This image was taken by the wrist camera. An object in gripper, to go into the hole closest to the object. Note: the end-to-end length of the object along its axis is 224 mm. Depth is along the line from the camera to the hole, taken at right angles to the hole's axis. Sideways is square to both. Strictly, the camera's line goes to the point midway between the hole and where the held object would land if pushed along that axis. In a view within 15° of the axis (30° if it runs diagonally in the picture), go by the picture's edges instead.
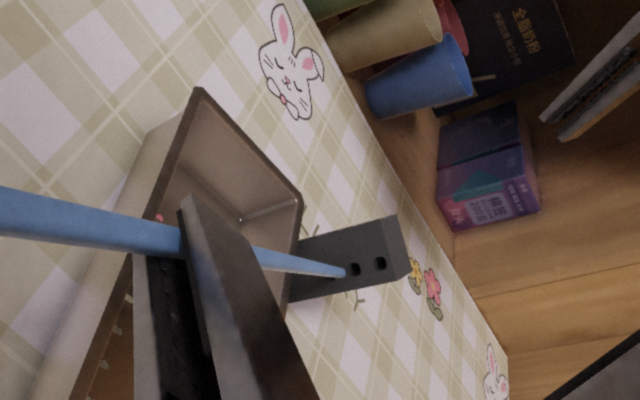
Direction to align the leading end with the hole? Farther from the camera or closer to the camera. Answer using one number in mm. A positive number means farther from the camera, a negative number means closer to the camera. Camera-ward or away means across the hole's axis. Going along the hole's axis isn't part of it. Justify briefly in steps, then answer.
Leading end at (341, 273), hole at (354, 269)
Gap along the axis ≈ 10.1 mm
Pushed straight in, it lands at (349, 269)
Its miss has a component of 3.6 px farther from the camera
Scale that way ≈ 1.69 px/mm
Offset = 3.6 / 1.69 = 2.1 mm
=> -2.1

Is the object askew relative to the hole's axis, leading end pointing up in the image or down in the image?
down

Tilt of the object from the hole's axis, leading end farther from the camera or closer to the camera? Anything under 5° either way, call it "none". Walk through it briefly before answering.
Leading end at (341, 273)
50 mm back along its center line: (312, 267)
If it were straight, that would be at (292, 297)
The difference has a component of 27.4 px closer to the camera
At about 1.96 px/mm, that's 27.4 / 1.96 = 14.0 mm
Its back end leans asin(14.0 / 50) = 16° that way, so its leading end points farther from the camera
=> farther
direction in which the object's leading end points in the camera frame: [0.29, 0.16, 0.94]
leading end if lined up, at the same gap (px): (345, 273)
